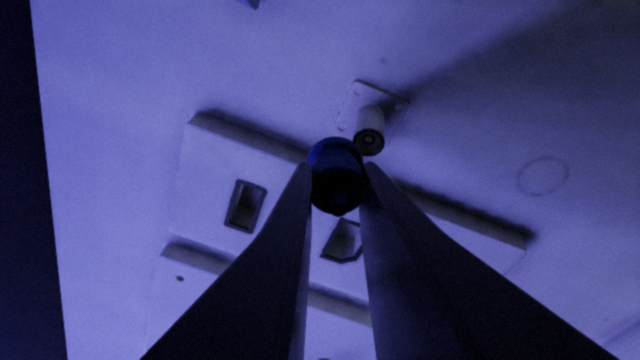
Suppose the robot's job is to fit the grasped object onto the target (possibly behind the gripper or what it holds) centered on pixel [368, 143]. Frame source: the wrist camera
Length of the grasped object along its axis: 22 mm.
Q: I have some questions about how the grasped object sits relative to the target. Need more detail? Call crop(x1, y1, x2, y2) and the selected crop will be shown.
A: crop(220, 60, 400, 240)
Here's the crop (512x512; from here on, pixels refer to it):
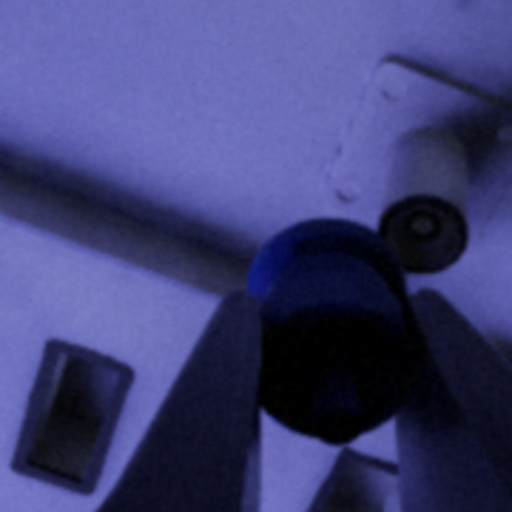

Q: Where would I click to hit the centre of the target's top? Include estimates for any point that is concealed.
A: (422,237)

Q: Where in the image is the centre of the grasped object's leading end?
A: (325,286)

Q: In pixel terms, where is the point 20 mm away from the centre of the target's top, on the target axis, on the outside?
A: (414,368)

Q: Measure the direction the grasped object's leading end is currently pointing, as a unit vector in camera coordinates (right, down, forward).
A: [-0.03, -0.54, 0.84]

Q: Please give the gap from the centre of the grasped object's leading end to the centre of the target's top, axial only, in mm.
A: 3.4

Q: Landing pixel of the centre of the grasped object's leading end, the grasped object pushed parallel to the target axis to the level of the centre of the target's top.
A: (329,266)

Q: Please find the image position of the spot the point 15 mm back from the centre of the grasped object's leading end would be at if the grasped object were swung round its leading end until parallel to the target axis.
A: (307,386)

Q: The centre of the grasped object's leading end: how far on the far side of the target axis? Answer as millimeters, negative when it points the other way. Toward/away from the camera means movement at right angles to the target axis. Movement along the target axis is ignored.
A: 4.3

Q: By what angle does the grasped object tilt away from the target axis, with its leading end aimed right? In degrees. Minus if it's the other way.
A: -9

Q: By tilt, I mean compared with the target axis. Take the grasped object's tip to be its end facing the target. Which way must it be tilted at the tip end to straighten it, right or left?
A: right

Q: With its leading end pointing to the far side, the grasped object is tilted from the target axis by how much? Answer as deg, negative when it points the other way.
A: 4

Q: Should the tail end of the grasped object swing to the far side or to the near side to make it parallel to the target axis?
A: far side
